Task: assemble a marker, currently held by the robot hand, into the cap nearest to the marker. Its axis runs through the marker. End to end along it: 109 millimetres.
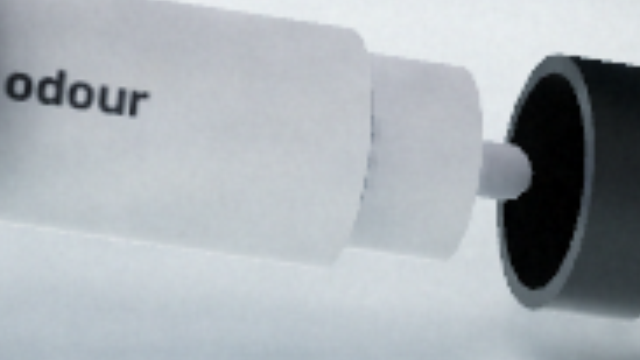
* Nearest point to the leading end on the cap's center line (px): (532, 178)
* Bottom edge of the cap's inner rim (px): (530, 290)
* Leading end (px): (530, 175)
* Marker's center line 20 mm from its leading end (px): (231, 131)
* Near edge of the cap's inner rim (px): (584, 186)
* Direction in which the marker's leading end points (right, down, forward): [0.98, 0.16, 0.10]
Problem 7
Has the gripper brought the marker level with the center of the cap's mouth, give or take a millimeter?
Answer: Yes
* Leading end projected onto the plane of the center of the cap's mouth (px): (540, 177)
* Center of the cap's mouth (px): (542, 180)
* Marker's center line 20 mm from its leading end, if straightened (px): (230, 130)
